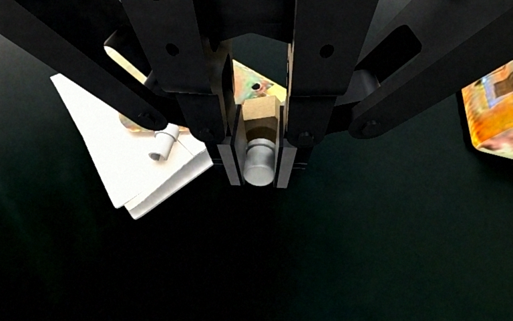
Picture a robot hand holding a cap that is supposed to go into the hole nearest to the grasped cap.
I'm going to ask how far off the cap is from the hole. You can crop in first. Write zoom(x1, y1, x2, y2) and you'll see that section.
zoom(230, 90, 330, 190)
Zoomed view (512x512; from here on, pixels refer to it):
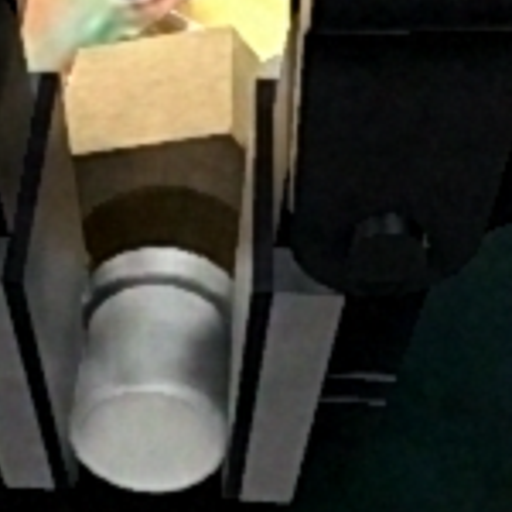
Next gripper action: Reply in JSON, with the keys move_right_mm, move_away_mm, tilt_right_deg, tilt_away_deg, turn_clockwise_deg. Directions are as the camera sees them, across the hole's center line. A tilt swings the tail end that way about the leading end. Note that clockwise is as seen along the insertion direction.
{"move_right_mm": 0.1, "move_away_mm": -3.5, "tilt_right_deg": 0, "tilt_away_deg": -1, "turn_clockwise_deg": 0}
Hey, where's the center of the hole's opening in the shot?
[166, 274]
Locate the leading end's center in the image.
[161, 315]
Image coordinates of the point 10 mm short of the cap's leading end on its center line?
[155, 378]
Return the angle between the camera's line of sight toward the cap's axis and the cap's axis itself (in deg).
39
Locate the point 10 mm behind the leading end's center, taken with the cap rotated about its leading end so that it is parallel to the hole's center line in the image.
[155, 377]
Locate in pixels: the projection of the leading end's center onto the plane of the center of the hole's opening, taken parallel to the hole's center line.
[163, 299]
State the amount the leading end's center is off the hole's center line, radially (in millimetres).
3.5
